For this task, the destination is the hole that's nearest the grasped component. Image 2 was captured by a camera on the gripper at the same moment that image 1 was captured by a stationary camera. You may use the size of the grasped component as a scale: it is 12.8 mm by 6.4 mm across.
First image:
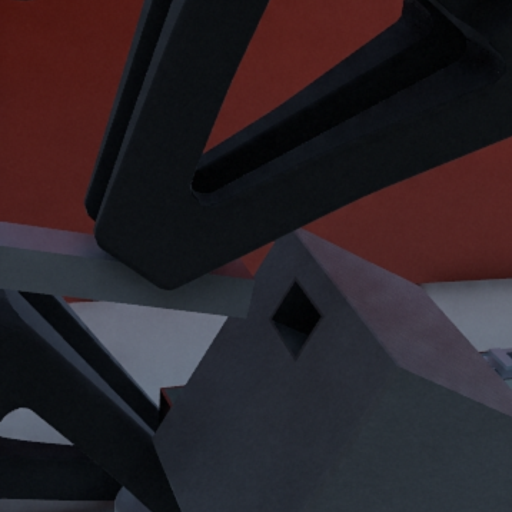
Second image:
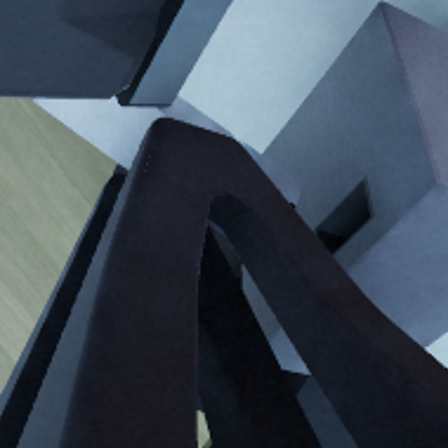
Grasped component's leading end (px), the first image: x=242, y=286
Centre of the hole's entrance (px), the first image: x=295, y=317
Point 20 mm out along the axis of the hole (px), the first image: x=191, y=271
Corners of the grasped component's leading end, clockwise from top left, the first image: x=238, y=255, x=255, y=280, x=246, y=318, x=229, y=292
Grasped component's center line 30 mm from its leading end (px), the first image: x=46, y=260
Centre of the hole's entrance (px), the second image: x=342, y=223
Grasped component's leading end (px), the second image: x=275, y=217
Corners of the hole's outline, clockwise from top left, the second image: x=363, y=180, x=370, y=216, x=321, y=265, x=316, y=229
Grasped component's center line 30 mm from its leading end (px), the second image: x=121, y=110
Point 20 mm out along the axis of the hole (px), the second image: x=237, y=189
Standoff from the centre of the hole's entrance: 12.1 mm
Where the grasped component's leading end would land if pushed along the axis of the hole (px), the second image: x=337, y=237
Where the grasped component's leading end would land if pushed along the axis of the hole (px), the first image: x=304, y=314
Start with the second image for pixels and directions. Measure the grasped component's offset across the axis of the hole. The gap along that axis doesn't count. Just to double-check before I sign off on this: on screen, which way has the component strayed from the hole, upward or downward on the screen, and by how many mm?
Downward, 2.4 mm
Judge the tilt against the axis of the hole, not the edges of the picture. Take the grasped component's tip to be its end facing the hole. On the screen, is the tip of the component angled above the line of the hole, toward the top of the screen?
No
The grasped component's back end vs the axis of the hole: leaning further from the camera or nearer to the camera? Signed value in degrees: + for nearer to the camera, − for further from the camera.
-10
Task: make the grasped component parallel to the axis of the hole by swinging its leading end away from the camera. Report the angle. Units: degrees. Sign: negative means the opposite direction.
10
